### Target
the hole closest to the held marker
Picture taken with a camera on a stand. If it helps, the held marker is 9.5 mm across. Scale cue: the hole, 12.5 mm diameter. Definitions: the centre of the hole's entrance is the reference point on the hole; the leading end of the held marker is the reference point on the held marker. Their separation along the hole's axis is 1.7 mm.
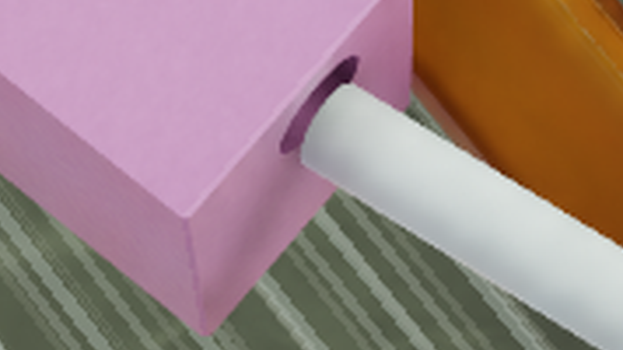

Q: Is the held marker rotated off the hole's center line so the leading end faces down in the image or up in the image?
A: down
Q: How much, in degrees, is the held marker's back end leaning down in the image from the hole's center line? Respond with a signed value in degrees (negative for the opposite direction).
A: -6
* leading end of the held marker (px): (328, 124)
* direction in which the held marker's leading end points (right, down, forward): [-0.81, -0.48, 0.33]
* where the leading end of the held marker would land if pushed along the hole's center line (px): (315, 114)
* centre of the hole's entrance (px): (319, 104)
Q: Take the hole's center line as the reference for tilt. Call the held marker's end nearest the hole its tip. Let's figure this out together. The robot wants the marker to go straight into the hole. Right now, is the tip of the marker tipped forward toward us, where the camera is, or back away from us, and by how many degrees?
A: Back away from us, 7 degrees.
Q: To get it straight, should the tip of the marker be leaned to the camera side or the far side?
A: Lean it 7° to the camera side.
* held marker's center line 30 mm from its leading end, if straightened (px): (562, 307)
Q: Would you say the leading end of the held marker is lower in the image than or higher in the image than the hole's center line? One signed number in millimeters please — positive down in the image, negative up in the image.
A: +1.0
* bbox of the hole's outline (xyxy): [279, 54, 358, 154]
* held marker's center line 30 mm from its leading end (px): (575, 276)
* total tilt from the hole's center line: 9°
